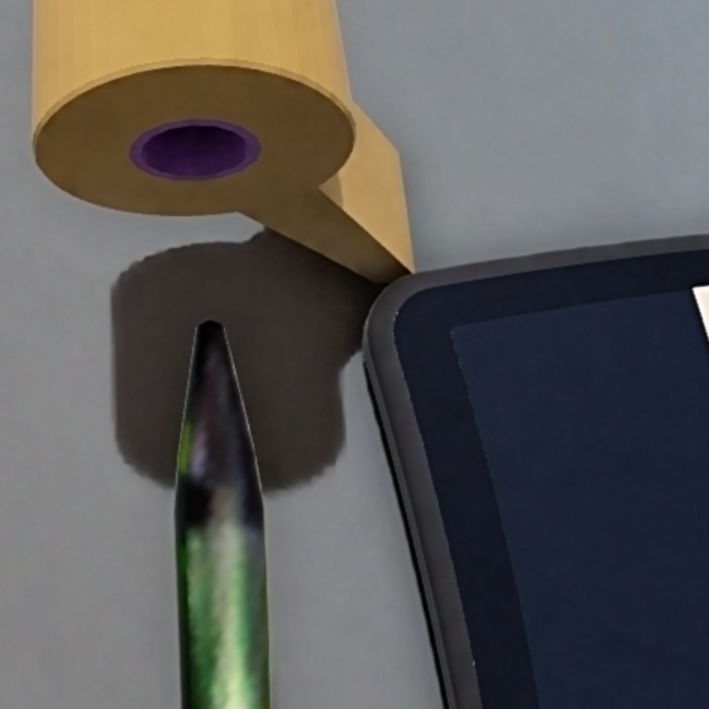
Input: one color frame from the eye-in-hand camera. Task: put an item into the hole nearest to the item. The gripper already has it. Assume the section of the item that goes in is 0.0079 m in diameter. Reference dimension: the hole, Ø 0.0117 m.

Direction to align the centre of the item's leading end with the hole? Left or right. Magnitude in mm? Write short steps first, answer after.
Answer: Leading end at [209, 317], hole at [195, 152]
Gap along the axis ≈ 19.0 mm
Pushed straight in, it lands at [199, 164]
Its miss has a component of 3.4 px right
Scale that way ≈ 9.04 px/mm
Offset = 3.4 / 9.04 = 0.4 mm
Final answer: left, 0.4 mm
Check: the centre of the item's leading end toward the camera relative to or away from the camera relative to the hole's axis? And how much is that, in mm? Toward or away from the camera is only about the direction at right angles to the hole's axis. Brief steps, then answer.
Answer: Leading end at [209, 317], hole at [195, 152]
Gap along the axis ≈ 19.0 mm
Pushed straight in, it lands at [199, 164]
Its miss has a component of 13.0 px away from the camera
Scale that way ≈ 4.15 px/mm
Offset = 13.0 / 4.15 = 3.1 mm
Final answer: away, 3.1 mm
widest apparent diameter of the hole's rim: 107 px
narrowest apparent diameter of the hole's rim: 50 px
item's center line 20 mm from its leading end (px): [218, 501]
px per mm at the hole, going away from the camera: 4.3
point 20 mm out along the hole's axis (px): [205, 317]
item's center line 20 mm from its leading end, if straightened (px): [218, 501]
